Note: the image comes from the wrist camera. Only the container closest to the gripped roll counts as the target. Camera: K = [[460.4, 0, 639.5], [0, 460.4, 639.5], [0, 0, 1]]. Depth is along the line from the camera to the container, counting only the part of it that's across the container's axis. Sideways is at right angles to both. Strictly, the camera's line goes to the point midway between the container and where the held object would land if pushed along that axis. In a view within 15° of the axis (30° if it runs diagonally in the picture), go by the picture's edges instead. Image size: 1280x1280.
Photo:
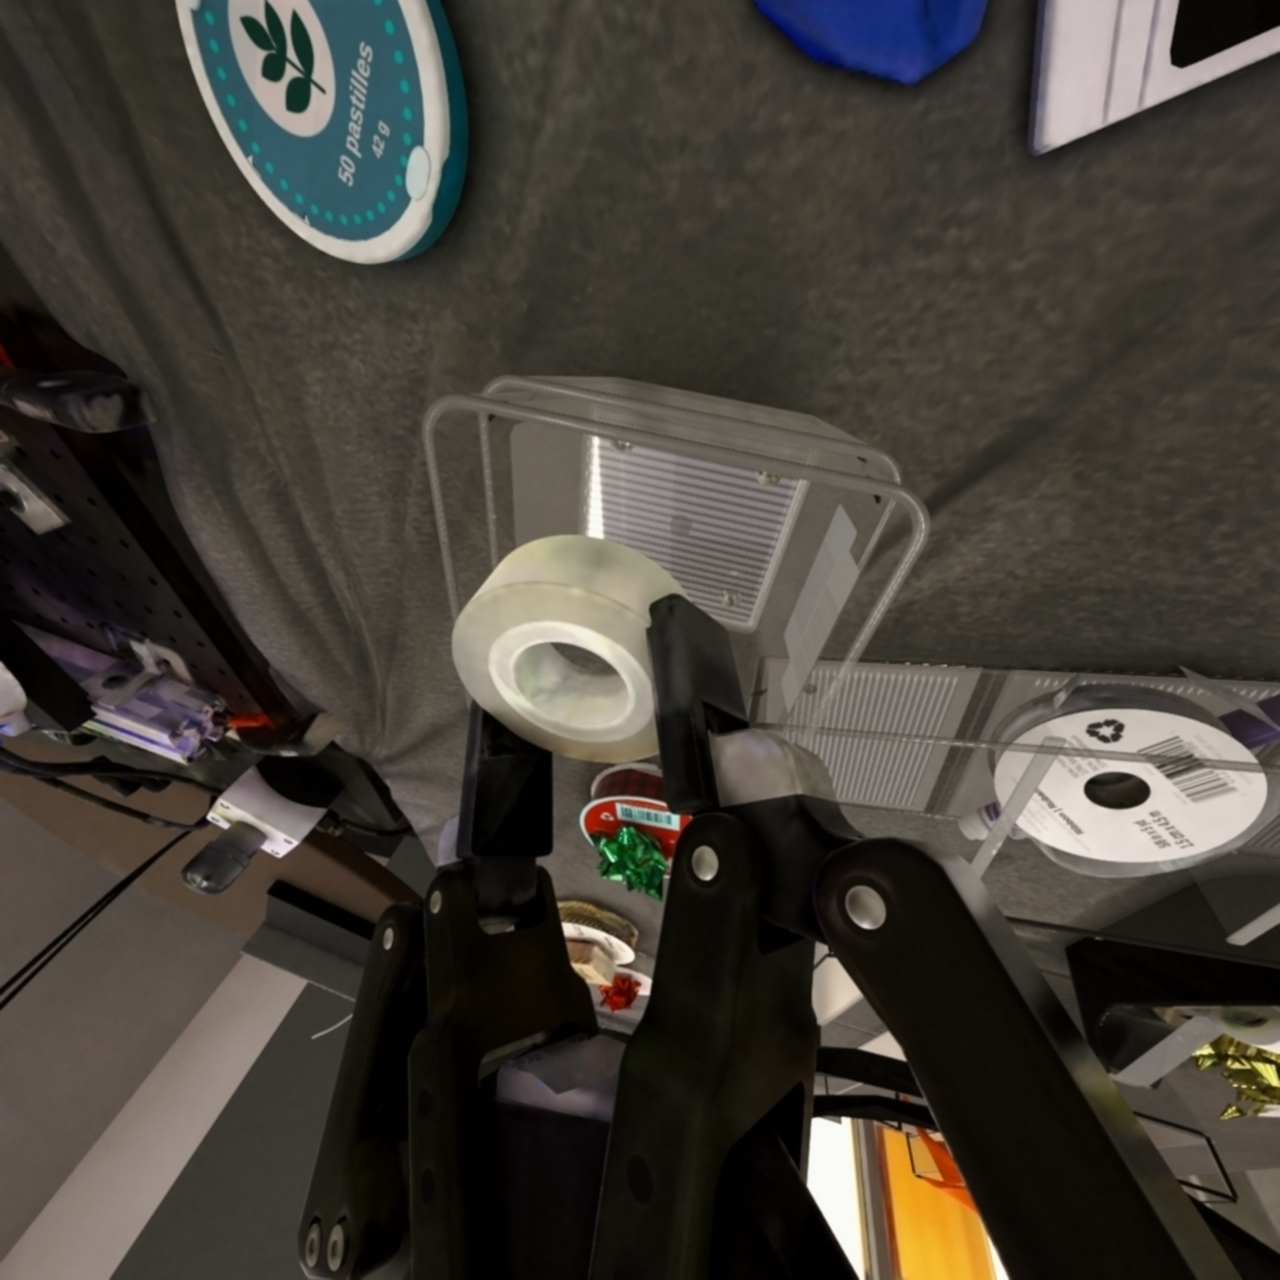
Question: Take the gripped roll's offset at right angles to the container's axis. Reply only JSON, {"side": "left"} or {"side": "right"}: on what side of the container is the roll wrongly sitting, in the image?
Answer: {"side": "left"}
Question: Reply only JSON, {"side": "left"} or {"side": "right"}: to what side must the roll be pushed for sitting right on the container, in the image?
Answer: {"side": "right"}
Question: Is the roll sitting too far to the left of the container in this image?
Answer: Yes
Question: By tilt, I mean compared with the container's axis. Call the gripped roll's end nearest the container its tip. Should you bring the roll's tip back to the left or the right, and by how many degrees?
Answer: The right, 2.6°
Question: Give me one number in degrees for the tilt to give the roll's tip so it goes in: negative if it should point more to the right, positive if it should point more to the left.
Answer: -2.6°
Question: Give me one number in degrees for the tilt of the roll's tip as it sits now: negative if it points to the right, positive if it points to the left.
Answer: +2.6°
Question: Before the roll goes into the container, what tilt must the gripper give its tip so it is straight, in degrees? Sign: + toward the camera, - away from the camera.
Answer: -2.0°
